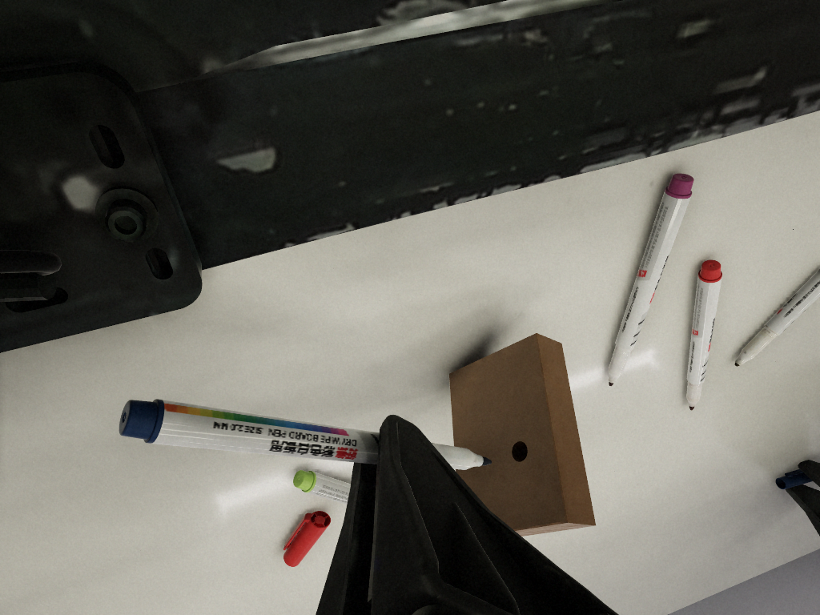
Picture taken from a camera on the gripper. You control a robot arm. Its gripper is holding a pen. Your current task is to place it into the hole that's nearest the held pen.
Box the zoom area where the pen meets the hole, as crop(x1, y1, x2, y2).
crop(420, 420, 560, 560)
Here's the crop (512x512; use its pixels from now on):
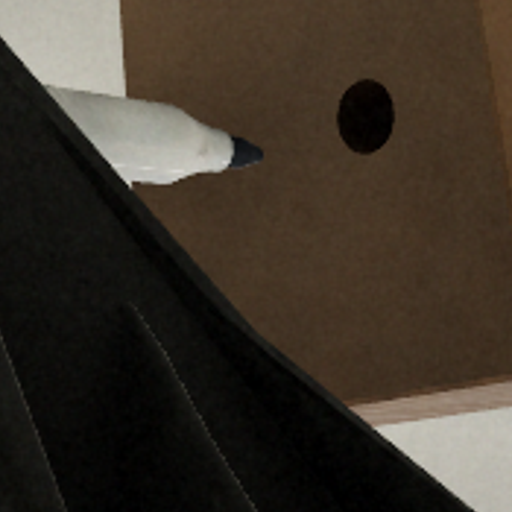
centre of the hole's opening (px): (365, 116)
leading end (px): (261, 155)
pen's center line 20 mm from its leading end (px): (132, 139)
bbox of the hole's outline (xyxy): [337, 79, 394, 154]
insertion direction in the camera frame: [0.78, 0.29, 0.56]
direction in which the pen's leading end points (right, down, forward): [0.76, 0.26, 0.60]
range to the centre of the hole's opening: 23.3 cm
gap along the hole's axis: 14.2 mm
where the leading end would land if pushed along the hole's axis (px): (347, 171)
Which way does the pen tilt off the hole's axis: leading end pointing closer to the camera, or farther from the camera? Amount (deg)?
farther, 2.6°
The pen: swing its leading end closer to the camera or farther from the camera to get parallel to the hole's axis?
closer
